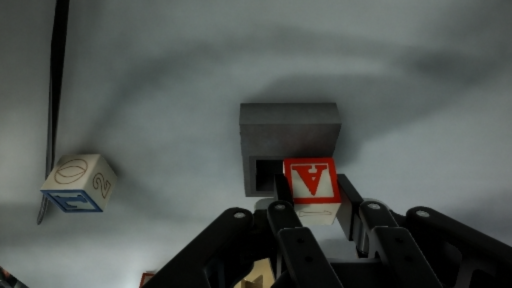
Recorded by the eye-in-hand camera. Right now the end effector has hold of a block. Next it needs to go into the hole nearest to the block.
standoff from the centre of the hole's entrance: 1.6 mm

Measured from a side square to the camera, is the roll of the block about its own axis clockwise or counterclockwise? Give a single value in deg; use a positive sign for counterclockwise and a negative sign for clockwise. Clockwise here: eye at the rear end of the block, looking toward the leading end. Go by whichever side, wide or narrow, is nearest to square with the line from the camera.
-9
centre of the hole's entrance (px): [282, 176]

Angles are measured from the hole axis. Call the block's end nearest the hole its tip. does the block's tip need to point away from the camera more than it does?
yes

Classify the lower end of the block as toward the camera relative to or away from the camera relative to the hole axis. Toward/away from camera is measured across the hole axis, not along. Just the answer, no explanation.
toward

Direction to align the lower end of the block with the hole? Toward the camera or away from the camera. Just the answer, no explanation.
away
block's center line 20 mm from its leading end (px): [309, 199]
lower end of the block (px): [306, 171]
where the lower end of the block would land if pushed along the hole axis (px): [305, 169]

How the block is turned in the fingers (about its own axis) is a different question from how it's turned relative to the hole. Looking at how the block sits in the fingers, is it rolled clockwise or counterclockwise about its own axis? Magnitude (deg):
2 degrees counterclockwise
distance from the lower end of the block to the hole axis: 16.9 mm
